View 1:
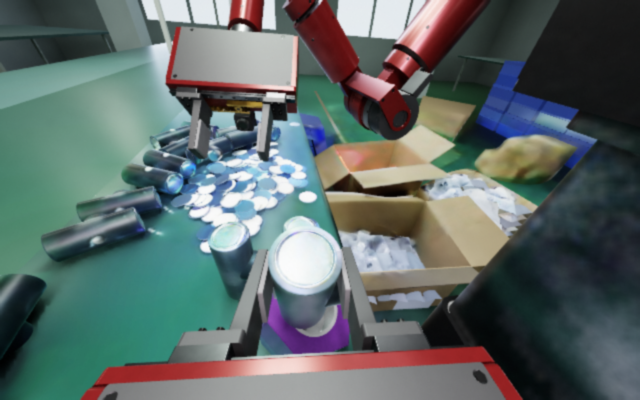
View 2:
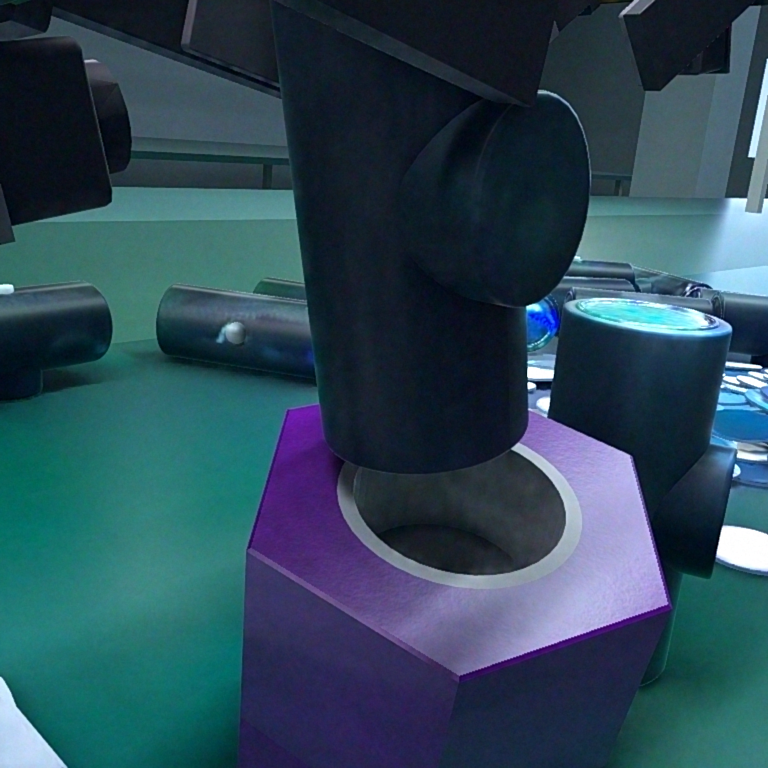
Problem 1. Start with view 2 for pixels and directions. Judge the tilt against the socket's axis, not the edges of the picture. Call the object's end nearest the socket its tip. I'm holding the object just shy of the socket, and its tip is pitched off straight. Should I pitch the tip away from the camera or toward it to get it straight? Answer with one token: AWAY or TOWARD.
AWAY
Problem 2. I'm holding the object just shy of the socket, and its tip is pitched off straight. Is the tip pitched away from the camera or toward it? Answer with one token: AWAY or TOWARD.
TOWARD
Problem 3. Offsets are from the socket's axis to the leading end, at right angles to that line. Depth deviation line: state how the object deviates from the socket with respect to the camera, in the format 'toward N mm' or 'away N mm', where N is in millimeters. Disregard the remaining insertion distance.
away 9.5 mm
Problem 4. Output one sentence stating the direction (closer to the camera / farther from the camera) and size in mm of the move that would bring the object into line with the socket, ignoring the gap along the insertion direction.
Move it 9.5 mm closer to the camera.
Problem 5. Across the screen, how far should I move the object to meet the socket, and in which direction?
10.7 mm to the right
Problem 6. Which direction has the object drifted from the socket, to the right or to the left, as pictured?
It has drifted to the left.
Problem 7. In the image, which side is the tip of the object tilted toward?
Right
